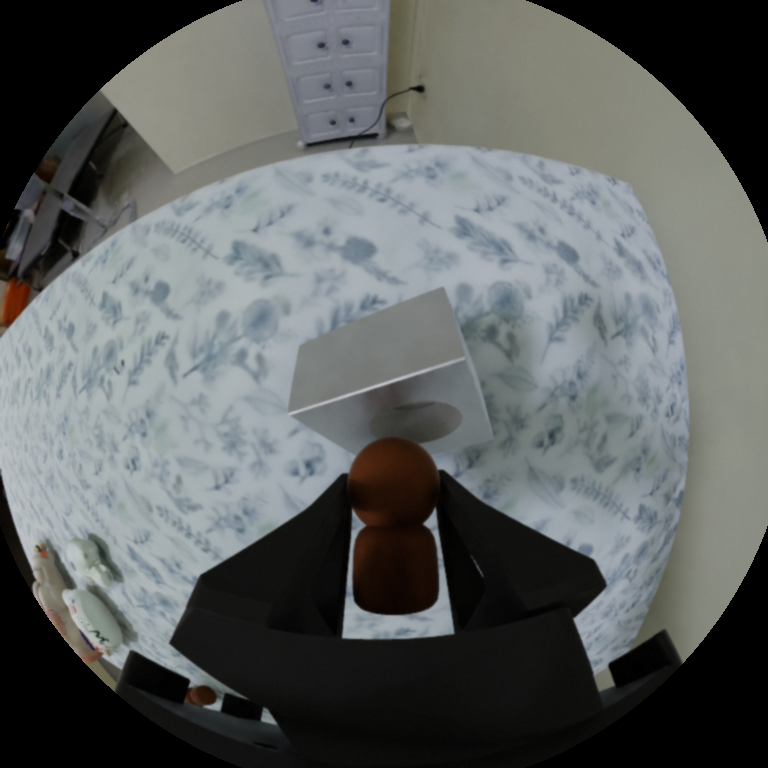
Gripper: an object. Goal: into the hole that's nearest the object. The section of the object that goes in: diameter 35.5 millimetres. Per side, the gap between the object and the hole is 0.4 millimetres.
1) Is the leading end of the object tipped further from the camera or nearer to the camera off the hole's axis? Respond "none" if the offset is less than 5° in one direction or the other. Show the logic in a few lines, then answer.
If it were straight, the object would be seen about 66° from end-on
It's seen about 74° from end-on
Its rear end leans 74 - 66 = 8° further from the camera, so its leading end points nearer to the camera
Final answer: Nearer
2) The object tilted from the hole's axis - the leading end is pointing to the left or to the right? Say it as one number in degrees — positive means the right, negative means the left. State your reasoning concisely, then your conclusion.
Leading end at (392, 437)
50 mm back along its center line: (395, 563)
If it were straight, that would be at (399, 564)
The difference has a component of 5.1 px to the left
At about 2.78 px/mm, that's 5.1 / 2.78 = 1.8 mm
Its rear end leans asin(1.8 / 50) = 2° that way, so its leading end points to the right
Final answer: 2
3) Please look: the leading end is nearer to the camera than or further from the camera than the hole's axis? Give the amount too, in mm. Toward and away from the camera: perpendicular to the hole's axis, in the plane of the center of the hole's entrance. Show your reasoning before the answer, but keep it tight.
Leading end at (392, 437), hole at (415, 425)
Gap along the axis ≈ 1.3 mm
Pushed straight in, it lands at (392, 435)
Its miss has a component of 7.1 px further from the camera
Scale that way ≈ 1.08 px/mm
Offset = 7.1 / 1.08 = 6.6 mm
Final answer: 6.6 mm further
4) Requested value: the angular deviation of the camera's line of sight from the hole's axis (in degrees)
64
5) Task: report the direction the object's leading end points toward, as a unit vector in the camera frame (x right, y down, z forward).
[-0.02, -0.89, 0.46]
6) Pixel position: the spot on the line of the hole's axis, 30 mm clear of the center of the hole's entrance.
(423, 502)
